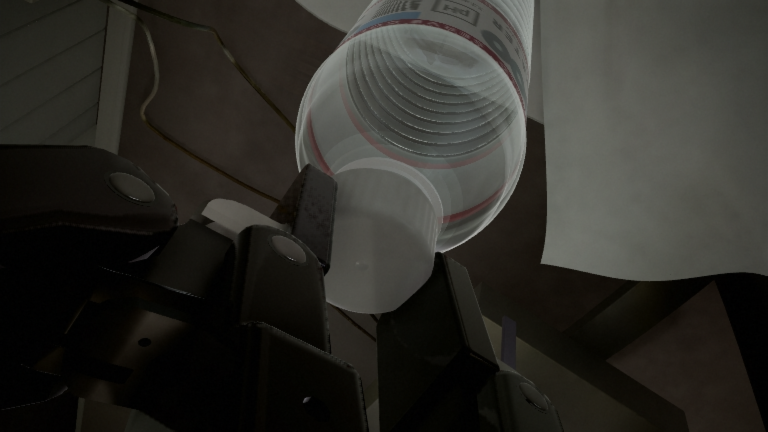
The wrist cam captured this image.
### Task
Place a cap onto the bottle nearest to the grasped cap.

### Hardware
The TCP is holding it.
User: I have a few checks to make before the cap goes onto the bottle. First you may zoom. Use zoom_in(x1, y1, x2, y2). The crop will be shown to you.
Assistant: zoom_in(230, 30, 560, 360)
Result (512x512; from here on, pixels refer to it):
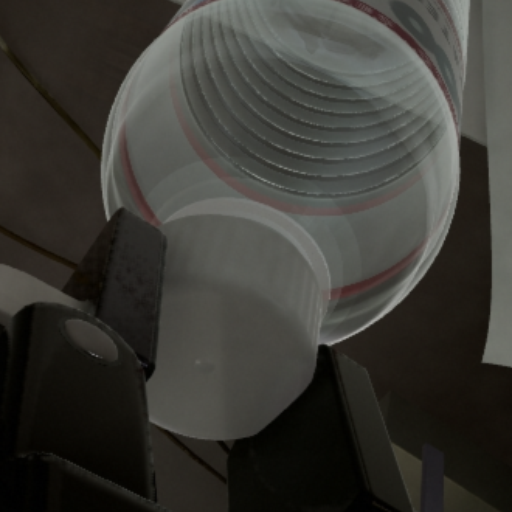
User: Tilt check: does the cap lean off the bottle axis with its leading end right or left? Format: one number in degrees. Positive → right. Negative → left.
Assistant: -5.2
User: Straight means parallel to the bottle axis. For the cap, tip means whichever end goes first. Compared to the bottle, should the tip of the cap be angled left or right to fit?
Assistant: Right.
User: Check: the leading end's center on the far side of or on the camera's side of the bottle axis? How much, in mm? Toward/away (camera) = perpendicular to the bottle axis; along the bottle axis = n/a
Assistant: Camera's side, 8 mm
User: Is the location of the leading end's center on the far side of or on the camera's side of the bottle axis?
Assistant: Camera's side
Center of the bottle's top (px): (235,284)
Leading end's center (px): (219,302)
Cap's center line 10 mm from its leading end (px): (207,350)
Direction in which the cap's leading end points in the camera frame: [0.12, -0.58, 0.80]
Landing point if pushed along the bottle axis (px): (244,238)
